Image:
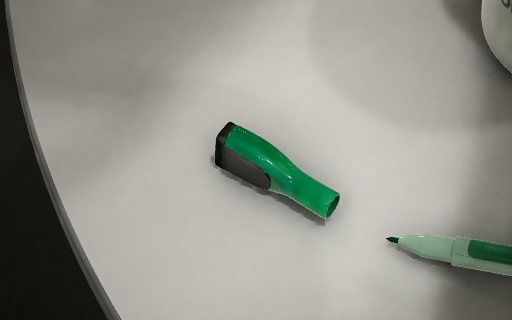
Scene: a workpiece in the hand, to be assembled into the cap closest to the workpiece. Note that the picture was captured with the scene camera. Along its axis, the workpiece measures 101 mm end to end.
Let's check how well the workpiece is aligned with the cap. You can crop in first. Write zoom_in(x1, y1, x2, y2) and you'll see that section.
zoom_in(300, 110, 510, 320)
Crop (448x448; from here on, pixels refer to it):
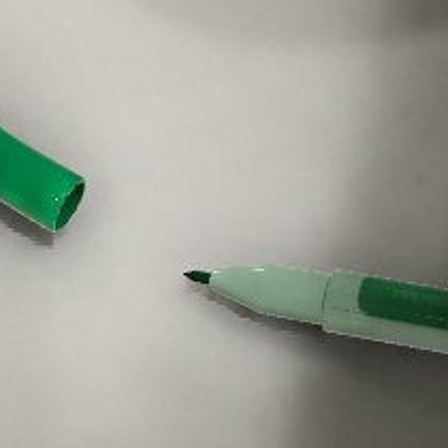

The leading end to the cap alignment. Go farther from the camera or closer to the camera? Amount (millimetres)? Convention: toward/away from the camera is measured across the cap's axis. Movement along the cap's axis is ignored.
5 mm closer

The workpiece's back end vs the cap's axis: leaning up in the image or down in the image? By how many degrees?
20 degrees up

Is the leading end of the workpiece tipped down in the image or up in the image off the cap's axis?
Down

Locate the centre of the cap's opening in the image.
(69, 205)

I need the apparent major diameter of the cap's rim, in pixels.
54

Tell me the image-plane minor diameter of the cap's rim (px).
13

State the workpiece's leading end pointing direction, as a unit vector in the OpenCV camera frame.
[-0.95, -0.16, 0.29]

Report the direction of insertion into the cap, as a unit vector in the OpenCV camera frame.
[-0.83, -0.48, 0.30]

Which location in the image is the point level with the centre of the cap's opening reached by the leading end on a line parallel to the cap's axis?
(74, 212)

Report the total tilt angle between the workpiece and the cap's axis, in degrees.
20
